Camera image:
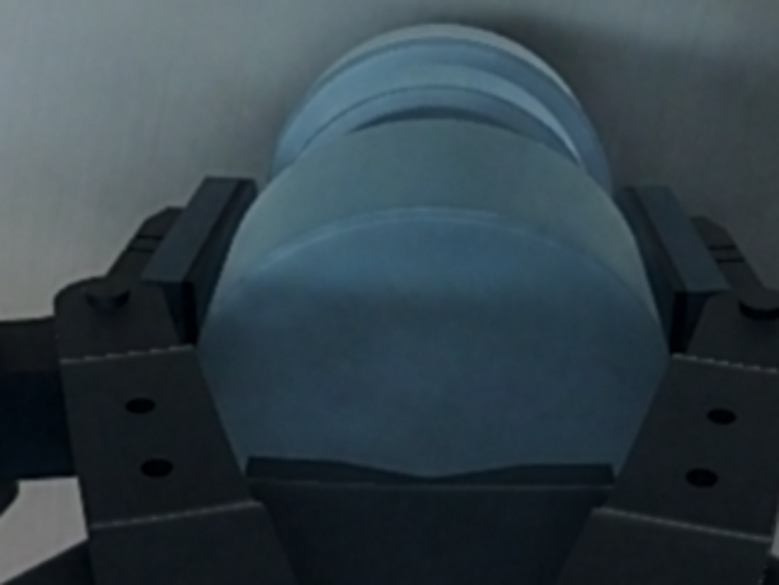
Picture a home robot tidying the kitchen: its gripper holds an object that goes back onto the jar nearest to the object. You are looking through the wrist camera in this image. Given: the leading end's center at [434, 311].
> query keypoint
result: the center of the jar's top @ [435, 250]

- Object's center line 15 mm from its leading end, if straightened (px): [431, 358]
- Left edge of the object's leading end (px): [224, 298]

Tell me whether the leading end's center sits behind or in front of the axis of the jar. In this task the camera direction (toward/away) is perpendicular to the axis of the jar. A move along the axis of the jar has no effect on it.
Behind

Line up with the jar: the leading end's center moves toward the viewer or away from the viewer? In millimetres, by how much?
6.0 mm toward
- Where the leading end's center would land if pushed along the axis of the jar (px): [435, 293]
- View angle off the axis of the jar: 17.7°
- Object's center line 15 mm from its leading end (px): [432, 382]

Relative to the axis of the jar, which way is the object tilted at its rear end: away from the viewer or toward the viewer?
Away

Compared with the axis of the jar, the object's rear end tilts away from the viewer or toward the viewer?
Away
